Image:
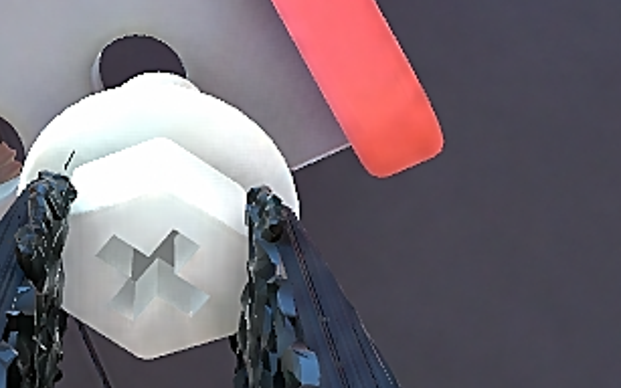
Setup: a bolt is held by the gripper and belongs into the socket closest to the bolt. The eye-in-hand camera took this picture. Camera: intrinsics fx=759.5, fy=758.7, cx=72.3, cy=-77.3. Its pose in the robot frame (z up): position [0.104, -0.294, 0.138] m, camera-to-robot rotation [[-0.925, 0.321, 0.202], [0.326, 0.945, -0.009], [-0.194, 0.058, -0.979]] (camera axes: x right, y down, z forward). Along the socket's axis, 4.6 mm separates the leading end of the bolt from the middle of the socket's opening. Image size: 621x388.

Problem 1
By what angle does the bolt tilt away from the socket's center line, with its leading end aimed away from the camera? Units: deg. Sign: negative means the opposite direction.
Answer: -11
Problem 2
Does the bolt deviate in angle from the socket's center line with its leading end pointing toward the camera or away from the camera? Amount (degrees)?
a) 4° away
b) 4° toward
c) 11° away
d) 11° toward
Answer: d
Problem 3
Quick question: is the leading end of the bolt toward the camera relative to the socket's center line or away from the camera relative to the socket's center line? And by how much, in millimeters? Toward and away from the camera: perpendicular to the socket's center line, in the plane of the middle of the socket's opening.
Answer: Away, 1.2 mm
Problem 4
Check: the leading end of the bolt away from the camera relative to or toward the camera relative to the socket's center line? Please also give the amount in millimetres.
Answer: Away, 1.2 mm
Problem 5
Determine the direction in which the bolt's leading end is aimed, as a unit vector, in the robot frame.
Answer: [-0.01, -0.23, -0.97]
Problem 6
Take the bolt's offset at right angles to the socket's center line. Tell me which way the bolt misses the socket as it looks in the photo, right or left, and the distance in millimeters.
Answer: Right, 4.6 millimeters
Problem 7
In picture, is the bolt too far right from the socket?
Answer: Yes
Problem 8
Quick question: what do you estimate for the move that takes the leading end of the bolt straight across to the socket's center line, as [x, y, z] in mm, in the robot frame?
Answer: [3.0, -3.7, 0.0]
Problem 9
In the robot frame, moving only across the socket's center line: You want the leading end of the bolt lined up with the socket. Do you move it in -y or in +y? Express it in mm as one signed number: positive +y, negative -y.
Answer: -3.7
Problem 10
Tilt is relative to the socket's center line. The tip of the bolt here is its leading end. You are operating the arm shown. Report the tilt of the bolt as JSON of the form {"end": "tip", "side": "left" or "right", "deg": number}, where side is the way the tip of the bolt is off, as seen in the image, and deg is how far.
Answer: {"end": "tip", "side": "left", "deg": 7}
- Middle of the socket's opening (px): x=138, y=83
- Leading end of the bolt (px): x=161, y=109
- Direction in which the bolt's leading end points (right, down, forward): [0.13, -0.28, 0.95]
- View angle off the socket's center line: 16°
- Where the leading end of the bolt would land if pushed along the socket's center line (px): x=163, y=100
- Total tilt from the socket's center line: 13°
